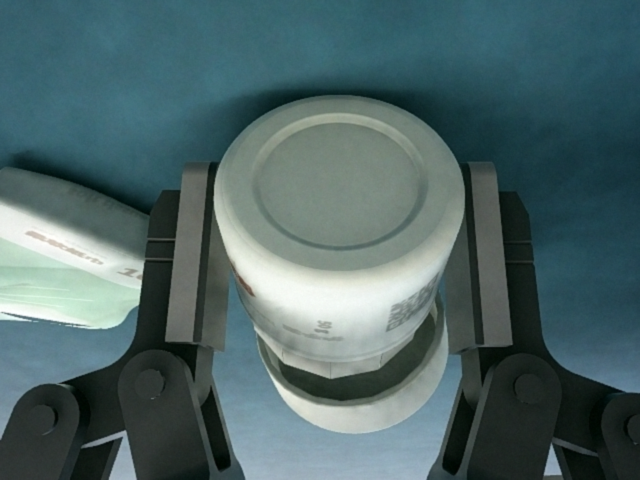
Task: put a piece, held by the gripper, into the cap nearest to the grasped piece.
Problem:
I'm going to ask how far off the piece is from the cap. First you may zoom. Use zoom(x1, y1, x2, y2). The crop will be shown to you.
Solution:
zoom(190, 110, 540, 460)
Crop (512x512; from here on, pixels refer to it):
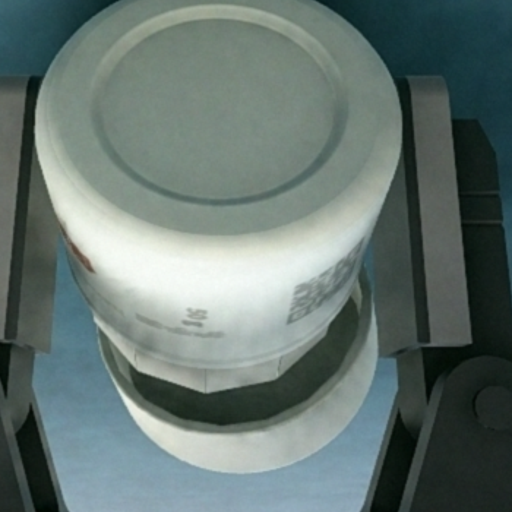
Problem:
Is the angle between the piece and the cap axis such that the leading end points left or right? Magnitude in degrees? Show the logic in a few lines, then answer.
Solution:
Leading end at [212, 268]
30 mm back along its center line: [215, 177]
If it were straight, that would be at [179, 167]
The difference has a component of 31.2 px right
At about 6.56 px/mm, that's 31.2 / 6.56 = 4.8 mm
Its back end leans asin(4.8 / 30) = 9° that way, so its leading end points left
Answer: left, 9 deg
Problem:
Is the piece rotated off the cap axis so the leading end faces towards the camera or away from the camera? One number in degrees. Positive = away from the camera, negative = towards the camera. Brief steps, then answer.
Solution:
Leading end at [212, 268]
30 mm back along its center line: [215, 177]
If it were straight, that would be at [179, 167]
The difference has a component of 18.1 px towards the camera
At about 5.03 px/mm, that's 18.1 / 5.03 = 3.6 mm
Its back end leans asin(3.6 / 30) = 7° that way, so its leading end points away from the camera
Answer: 7
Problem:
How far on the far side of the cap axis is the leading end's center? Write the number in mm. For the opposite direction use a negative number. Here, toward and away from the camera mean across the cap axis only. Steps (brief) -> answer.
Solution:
Leading end at [212, 268], cap at [229, 299]
Gap along the axis ≈ 6.4 mm
Pushed straight in, it lands at [218, 285]
Its miss has a component of 16.7 px away from the camera
Scale that way ≈ 4.59 px/mm
Offset = 16.7 / 4.59 = 3.6 mm
Answer: 3.6
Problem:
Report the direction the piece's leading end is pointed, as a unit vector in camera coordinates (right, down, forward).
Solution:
[0.01, 0.54, 0.84]
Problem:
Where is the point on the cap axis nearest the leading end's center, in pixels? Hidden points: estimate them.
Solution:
[224, 282]
